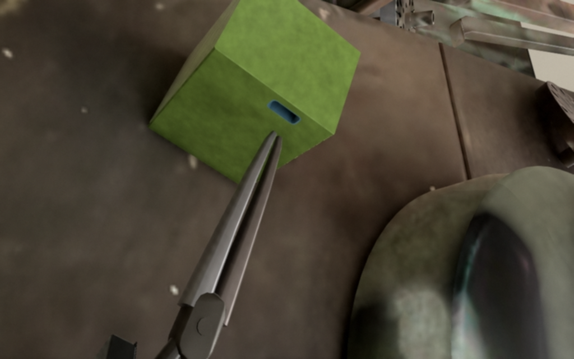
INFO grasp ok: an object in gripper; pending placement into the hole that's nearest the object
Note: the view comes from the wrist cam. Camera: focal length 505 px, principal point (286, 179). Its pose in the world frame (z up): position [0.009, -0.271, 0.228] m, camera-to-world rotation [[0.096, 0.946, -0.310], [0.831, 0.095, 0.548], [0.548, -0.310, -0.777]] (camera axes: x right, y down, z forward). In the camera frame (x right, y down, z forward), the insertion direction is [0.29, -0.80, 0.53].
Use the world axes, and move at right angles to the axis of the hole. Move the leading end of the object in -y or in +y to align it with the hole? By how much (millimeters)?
3 mm -y
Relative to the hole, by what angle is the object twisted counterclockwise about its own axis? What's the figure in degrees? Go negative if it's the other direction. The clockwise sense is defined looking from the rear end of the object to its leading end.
-9.0
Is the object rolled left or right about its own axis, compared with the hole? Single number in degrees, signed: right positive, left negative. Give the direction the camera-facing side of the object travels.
9.0
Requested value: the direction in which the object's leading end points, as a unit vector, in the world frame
[-0.89, 0.45, 0.03]
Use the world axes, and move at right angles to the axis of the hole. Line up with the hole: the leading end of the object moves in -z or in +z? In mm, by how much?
7 mm +z
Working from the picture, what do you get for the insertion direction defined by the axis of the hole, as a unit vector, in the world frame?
[-0.89, 0.46, 0.00]
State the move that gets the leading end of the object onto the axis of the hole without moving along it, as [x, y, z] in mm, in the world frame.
[-1.5, -3.0, 7.3]
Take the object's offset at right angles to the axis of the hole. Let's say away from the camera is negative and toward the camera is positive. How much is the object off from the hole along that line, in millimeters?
-8 mm
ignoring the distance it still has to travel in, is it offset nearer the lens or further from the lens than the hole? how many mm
further from the lens, 8 mm
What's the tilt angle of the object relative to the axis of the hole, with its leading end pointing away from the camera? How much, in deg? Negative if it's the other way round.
-1.6
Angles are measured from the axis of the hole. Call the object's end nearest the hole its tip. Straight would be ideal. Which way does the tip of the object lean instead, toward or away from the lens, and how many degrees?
Toward the lens, 1.6°
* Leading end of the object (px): (276, 134)
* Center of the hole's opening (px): (284, 112)
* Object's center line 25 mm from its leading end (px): (257, 182)
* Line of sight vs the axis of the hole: 51.3 degrees
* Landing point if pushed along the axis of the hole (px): (281, 123)
